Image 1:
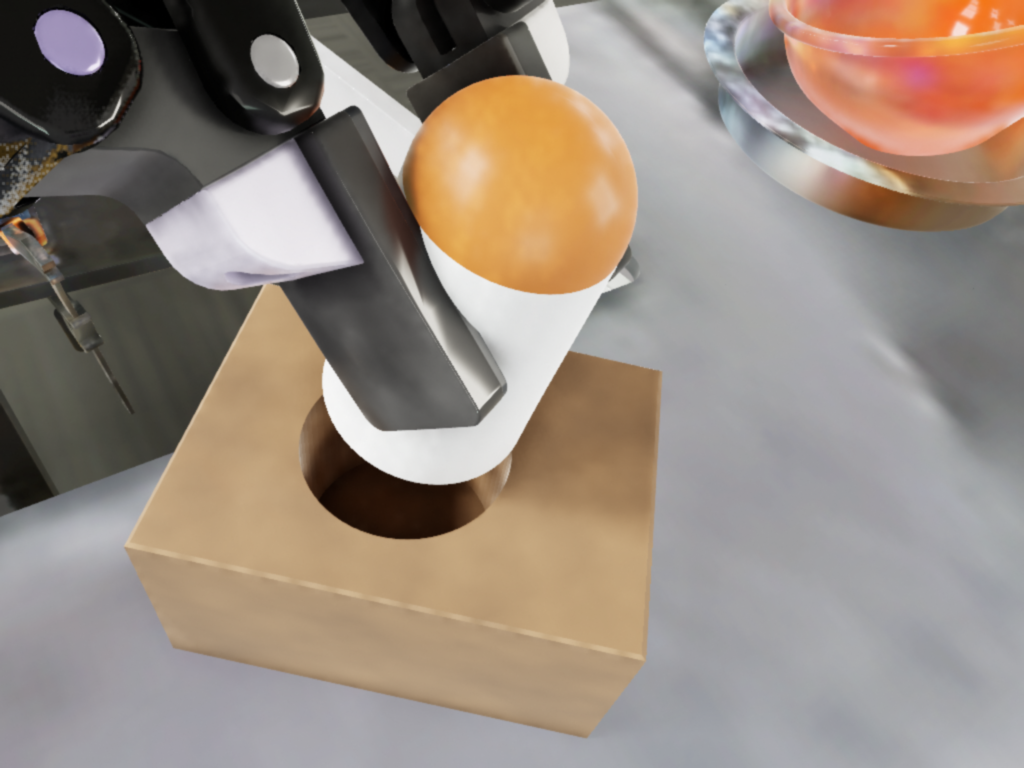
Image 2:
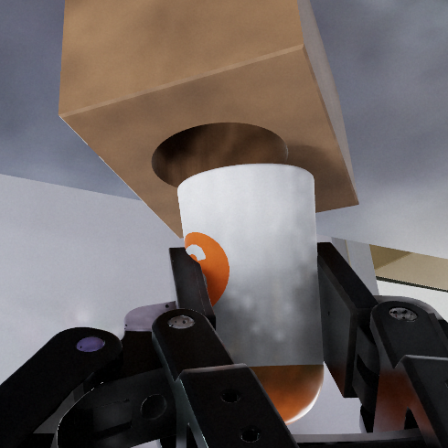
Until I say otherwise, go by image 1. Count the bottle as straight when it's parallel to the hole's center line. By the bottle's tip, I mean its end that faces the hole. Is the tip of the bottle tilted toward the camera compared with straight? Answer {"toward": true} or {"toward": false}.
{"toward": false}

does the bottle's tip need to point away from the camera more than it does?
no

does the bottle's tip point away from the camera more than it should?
yes

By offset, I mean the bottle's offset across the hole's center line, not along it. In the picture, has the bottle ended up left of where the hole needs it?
No

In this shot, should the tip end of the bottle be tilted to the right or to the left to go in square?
It should be tilted to the right.

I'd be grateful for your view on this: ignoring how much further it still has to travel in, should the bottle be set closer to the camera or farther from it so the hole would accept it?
closer
